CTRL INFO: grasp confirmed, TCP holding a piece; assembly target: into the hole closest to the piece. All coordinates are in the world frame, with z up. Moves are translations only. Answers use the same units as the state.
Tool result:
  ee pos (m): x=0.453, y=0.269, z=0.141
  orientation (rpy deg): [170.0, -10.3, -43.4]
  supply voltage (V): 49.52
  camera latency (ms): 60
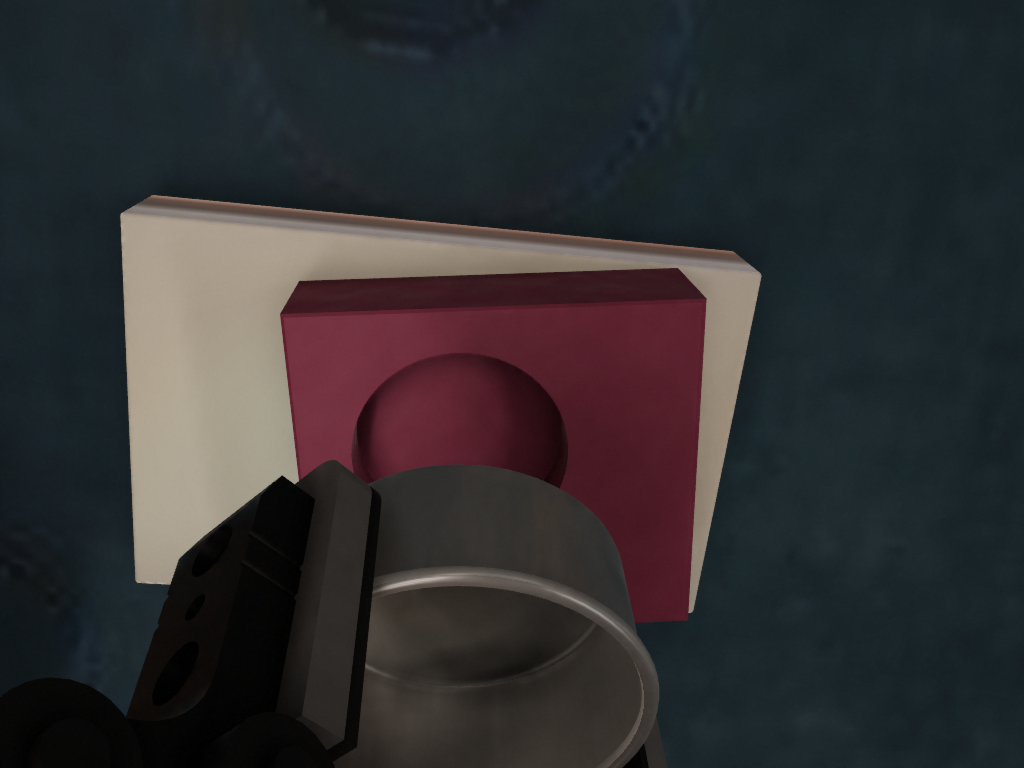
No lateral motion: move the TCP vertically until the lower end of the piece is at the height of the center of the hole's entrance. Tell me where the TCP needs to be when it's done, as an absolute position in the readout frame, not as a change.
x=0.453, y=0.269, z=0.063

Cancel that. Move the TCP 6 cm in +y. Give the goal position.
x=0.453, y=0.329, z=0.141

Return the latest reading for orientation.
[170.0, -10.3, -43.4]
